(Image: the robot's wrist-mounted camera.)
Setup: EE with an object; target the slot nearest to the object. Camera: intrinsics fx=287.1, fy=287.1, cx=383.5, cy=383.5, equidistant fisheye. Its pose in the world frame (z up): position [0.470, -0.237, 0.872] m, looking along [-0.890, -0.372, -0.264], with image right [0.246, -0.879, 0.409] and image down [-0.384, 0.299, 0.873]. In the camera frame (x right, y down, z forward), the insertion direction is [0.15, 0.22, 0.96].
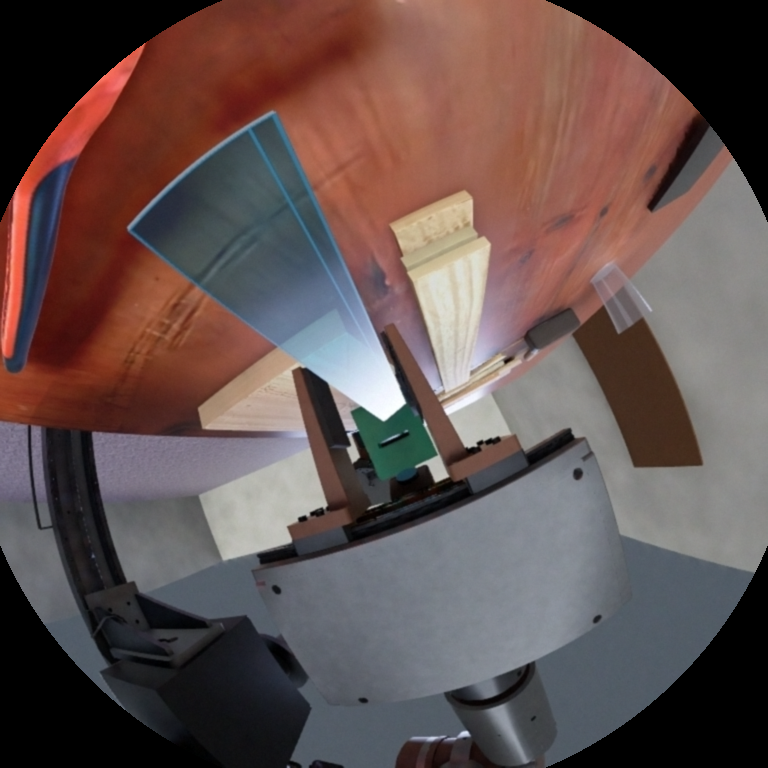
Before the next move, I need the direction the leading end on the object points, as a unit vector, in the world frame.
[-0.91, -0.42, 0.00]
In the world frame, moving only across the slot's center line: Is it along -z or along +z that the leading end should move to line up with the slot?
+z
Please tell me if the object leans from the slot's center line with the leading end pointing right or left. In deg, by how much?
left, 1°
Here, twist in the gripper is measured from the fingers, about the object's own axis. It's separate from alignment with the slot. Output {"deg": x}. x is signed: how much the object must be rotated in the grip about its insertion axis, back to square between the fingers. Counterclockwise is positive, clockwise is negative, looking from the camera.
{"deg": -17}
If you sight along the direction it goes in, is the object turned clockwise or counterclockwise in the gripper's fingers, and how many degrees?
Counterclockwise, 17 degrees
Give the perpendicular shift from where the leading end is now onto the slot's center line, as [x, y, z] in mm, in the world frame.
[-6.3, 13.4, 28.4]
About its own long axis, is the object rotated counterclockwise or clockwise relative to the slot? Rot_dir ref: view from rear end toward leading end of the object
counterclockwise
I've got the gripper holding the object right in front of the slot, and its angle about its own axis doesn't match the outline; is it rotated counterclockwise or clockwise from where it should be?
It's rotated 15° counterclockwise from where it should be.
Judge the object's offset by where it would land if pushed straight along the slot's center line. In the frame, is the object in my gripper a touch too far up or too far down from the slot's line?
up
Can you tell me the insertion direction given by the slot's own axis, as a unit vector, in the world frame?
[-0.90, -0.43, 0.00]
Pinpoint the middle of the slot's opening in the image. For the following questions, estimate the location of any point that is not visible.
x=393, y=439
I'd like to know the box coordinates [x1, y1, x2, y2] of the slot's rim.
[377, 429, 409, 448]
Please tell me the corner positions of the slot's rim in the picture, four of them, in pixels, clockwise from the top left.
x=377, y=443, x=407, y=429, x=409, y=434, x=379, y=448
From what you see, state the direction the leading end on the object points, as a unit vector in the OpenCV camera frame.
[0.14, 0.22, 0.96]
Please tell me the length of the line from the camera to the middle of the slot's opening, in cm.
33.4 cm
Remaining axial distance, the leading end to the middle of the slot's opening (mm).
Unclear from nearly end-on: probably 0 to 26 mm. A side view would help.
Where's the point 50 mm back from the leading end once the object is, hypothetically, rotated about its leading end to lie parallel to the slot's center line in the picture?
x=388, y=405
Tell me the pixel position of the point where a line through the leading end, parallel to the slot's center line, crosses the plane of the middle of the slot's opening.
x=394, y=412
